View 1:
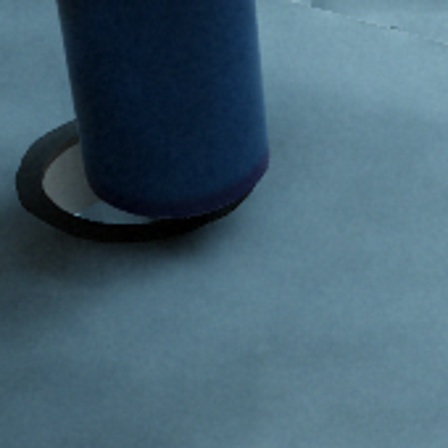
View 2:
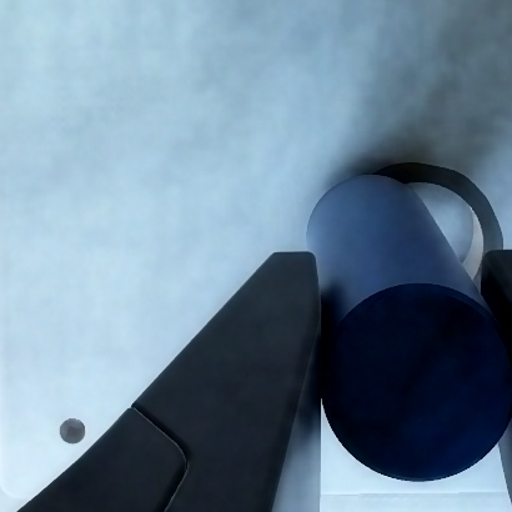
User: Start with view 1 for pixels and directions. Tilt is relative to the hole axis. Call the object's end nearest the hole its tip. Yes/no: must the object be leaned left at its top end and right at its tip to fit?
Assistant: no
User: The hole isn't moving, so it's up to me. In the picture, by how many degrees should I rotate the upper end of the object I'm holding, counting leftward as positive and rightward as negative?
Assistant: -2°
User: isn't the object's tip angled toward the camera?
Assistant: no
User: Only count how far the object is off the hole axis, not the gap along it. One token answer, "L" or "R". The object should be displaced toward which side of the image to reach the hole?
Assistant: L
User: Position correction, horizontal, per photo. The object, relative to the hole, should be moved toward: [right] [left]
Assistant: Left
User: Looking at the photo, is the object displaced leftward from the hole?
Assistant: No
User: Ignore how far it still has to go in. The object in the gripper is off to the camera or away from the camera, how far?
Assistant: To the camera, 6.0 mm.
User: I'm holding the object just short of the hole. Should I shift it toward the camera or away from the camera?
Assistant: I should shift it away from the camera.
